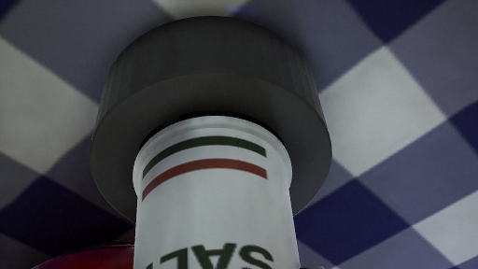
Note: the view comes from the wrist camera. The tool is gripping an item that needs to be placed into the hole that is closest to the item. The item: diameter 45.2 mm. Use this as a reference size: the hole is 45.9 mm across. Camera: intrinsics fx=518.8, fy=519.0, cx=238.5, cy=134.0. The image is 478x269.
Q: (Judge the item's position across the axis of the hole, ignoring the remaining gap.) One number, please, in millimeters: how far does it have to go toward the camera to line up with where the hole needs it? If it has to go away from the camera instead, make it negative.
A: -2.7 mm
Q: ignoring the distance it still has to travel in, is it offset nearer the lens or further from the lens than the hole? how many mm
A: nearer the lens, 2.7 mm
